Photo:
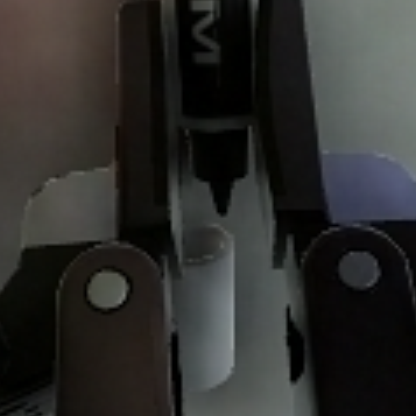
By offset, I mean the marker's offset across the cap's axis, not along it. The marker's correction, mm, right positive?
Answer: -6 mm
